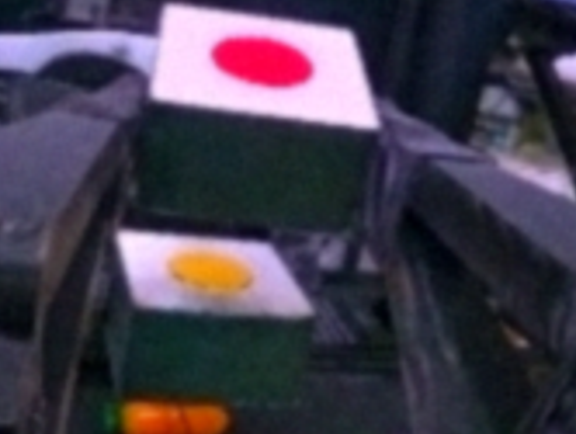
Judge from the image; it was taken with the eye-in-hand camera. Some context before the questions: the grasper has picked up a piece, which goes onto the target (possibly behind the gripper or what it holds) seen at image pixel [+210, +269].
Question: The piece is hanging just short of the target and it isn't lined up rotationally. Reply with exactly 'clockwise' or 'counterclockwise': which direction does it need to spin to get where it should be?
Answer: counterclockwise

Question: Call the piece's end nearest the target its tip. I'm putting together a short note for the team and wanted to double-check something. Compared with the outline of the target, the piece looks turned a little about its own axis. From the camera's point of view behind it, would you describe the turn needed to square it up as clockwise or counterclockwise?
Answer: Counterclockwise

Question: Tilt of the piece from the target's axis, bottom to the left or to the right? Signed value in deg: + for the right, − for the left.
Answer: 0

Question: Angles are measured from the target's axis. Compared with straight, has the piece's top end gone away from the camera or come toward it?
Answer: Toward

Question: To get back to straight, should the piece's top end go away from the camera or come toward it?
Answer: Away

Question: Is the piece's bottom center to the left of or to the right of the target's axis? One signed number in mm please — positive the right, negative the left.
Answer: 2

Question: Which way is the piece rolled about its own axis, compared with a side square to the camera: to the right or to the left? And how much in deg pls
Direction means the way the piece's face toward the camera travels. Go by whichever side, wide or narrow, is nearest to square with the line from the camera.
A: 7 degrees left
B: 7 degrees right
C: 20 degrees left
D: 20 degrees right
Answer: B

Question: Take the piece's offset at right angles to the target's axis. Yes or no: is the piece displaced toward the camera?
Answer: Yes

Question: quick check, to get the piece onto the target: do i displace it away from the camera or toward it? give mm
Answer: away from the camera, 12 mm

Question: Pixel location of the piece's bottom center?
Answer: (242, 163)

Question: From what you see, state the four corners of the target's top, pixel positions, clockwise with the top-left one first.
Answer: (112, 225), (271, 241), (323, 317), (132, 304)

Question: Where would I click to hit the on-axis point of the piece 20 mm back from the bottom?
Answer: (260, 69)

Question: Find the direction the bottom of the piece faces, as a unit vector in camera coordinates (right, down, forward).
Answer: [-0.16, 0.85, 0.50]

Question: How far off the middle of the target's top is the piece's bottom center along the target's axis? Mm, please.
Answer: 27 mm

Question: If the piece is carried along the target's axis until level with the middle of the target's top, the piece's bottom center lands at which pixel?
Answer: (216, 294)

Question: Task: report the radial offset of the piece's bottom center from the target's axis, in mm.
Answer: 12 mm
